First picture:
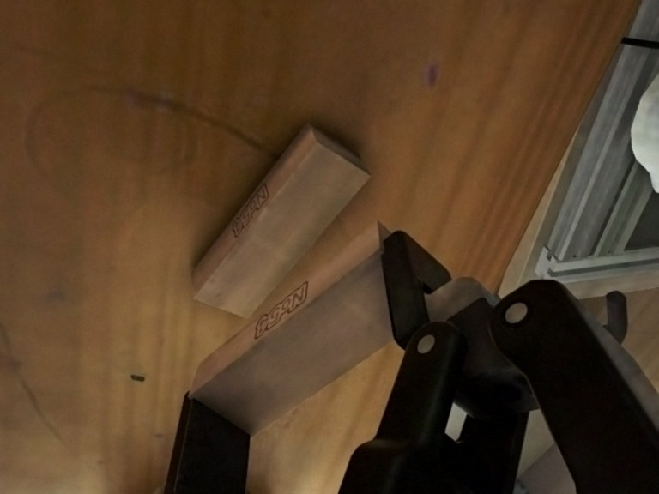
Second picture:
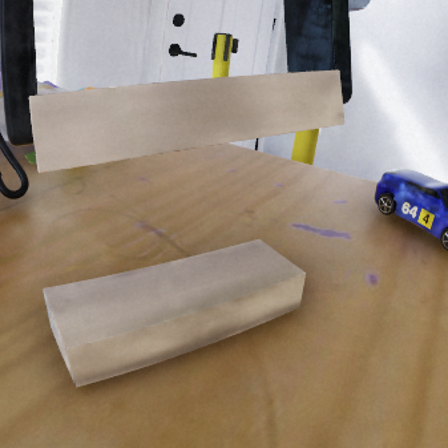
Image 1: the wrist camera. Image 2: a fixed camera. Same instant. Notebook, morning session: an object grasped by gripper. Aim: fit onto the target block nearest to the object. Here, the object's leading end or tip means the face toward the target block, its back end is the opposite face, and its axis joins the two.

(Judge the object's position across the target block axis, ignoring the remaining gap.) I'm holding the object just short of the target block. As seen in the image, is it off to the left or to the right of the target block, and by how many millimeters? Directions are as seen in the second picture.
To the right, 1.9 mm
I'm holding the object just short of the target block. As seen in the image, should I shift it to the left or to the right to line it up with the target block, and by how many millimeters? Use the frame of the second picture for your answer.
To the left, 1.9 mm
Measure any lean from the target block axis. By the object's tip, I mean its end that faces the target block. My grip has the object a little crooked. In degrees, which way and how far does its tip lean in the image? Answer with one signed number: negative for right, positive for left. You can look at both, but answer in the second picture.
-12°
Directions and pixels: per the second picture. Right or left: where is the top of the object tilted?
left
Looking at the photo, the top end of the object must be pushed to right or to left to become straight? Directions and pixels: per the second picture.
right
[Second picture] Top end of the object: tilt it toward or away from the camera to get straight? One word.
toward
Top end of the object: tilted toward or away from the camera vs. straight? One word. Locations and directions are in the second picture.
away
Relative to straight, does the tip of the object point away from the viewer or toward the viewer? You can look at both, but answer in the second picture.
toward
